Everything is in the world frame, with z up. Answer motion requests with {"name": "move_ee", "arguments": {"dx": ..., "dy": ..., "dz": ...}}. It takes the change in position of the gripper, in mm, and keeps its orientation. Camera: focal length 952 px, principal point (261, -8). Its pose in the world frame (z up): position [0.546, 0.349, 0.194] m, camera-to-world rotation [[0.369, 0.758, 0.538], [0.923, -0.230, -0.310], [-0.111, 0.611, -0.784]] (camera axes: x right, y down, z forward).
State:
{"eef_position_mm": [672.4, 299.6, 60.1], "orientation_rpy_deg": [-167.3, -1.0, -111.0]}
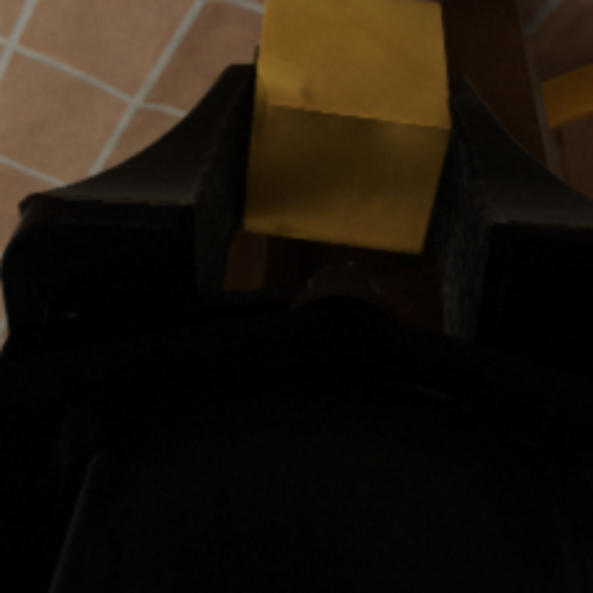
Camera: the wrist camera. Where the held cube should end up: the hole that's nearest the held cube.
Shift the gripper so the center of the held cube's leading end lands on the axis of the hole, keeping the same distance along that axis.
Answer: {"name": "move_ee", "arguments": {"dx": 0.0, "dy": 0.1, "dz": -0.3}}
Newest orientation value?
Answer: [-167.3, -1.0, -111.0]
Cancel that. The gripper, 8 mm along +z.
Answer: {"name": "move_ee", "arguments": {"dx": 0.0, "dy": 0.0, "dz": 8.0}}
